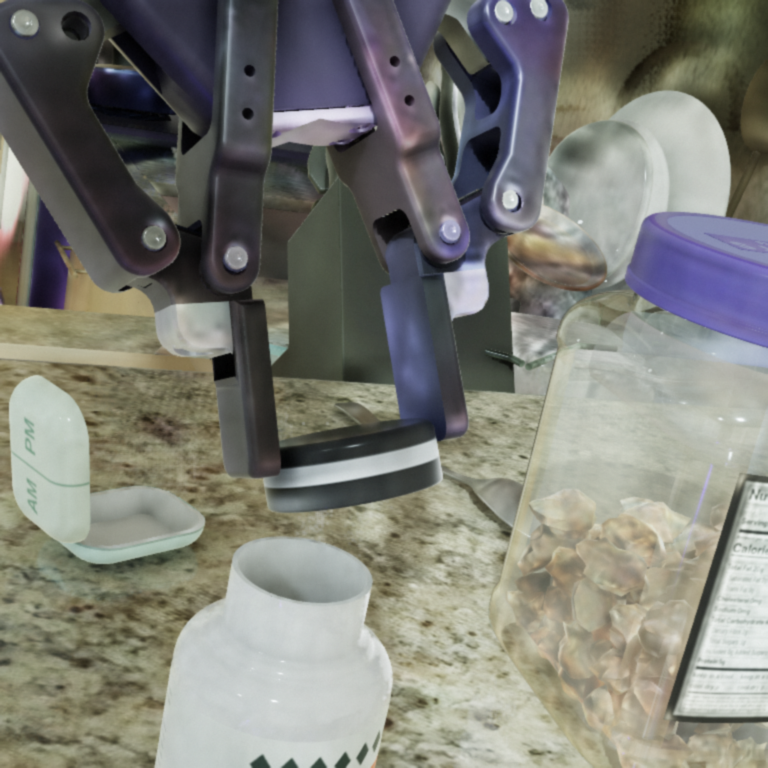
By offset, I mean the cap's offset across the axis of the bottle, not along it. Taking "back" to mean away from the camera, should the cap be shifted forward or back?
forward
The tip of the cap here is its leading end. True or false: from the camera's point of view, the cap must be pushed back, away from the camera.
False
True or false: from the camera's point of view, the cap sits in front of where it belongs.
False
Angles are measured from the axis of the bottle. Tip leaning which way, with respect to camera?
Toward the camera.
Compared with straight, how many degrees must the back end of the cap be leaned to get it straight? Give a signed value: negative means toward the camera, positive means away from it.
-16.0°
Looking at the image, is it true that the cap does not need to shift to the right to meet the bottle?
Yes
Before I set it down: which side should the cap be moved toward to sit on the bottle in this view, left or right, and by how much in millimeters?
Left, 8 millimeters
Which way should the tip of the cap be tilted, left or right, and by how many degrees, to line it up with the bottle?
Left, 21.0 degrees
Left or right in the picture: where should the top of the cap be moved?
Right
